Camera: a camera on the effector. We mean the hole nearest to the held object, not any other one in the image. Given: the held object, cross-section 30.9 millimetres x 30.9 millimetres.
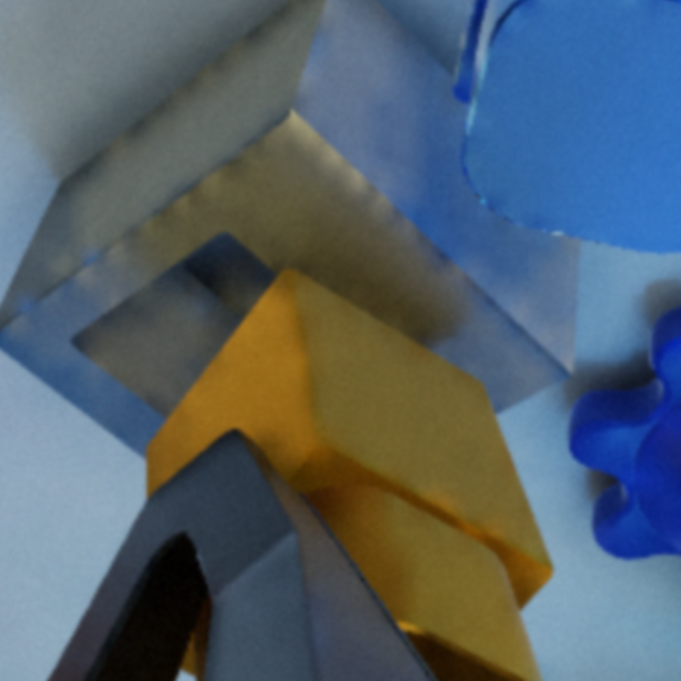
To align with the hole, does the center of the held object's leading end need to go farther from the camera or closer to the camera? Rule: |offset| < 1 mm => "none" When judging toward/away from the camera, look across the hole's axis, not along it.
farther

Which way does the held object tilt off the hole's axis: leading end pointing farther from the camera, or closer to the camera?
farther

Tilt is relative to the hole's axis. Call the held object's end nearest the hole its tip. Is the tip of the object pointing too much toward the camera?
No

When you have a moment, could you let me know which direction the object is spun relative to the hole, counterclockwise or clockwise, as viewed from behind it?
Counterclockwise

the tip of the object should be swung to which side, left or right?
right

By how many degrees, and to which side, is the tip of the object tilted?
12° to the left

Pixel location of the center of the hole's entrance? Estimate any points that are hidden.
(230, 360)

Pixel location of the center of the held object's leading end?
(315, 417)

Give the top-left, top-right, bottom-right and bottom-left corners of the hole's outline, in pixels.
(66, 340), (225, 229), (398, 381), (235, 473)

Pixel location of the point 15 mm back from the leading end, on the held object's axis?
(328, 487)

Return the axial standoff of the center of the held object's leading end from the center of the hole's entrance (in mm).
12.5

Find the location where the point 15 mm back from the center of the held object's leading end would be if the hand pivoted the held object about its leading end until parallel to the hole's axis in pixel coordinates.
(294, 509)

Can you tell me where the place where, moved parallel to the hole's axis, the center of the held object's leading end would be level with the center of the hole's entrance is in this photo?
(331, 348)
